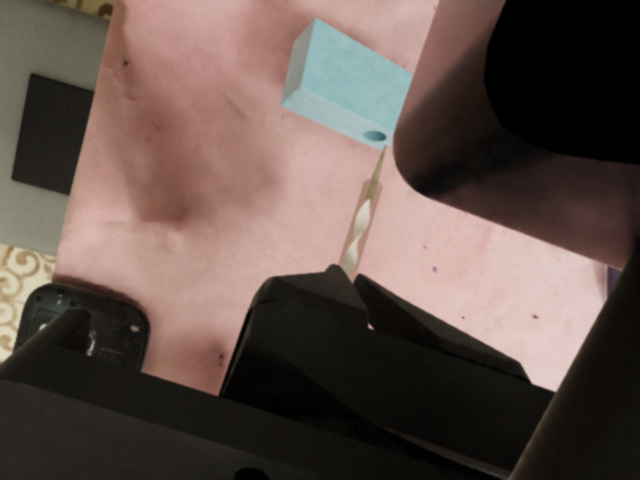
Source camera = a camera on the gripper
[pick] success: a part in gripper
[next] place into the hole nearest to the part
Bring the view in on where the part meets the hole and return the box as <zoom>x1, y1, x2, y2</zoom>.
<zoom>320, 110, 440, 230</zoom>
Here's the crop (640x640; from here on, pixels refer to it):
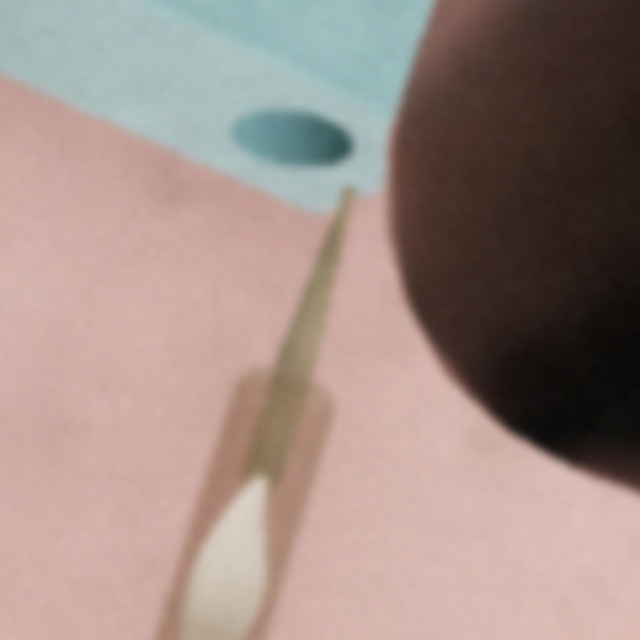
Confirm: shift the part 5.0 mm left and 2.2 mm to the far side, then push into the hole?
Not yet. Swing the part's rear end 7° right and 4° to the far side, pivoting on its leading end. Then make that move, and guide it straight in.
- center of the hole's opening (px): (292, 139)
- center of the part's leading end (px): (350, 188)
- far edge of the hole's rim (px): (288, 166)
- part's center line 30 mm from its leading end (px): (236, 553)
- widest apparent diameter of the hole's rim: 124 px
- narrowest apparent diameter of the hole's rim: 55 px
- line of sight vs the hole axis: 64°
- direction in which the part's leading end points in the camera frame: [0.31, -0.92, 0.23]
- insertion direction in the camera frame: [0.19, -0.97, 0.18]
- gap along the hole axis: 4.2 mm
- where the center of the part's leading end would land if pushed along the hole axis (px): (359, 136)
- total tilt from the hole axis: 8°
